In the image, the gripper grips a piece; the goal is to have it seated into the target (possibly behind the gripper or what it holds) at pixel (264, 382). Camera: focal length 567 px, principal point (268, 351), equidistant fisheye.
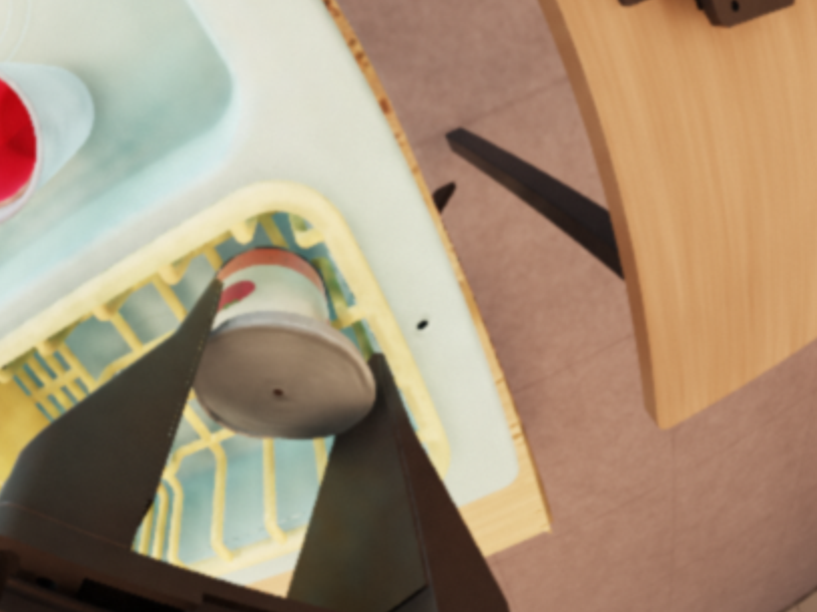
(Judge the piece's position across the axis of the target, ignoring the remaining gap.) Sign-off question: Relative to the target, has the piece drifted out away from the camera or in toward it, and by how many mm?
In toward the camera, 19.7 mm
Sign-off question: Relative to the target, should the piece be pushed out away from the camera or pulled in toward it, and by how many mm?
Out away from the camera, 19.7 mm
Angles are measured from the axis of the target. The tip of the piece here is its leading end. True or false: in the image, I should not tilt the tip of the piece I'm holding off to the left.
False
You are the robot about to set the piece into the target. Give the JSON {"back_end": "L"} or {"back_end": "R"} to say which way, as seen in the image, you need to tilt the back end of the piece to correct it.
{"back_end": "R"}
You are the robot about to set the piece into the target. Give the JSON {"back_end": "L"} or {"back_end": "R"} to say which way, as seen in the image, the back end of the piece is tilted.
{"back_end": "L"}
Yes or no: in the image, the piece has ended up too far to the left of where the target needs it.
No
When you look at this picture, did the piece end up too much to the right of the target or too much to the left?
right
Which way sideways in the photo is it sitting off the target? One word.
right
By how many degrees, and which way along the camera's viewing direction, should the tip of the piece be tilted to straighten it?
20° away from the camera
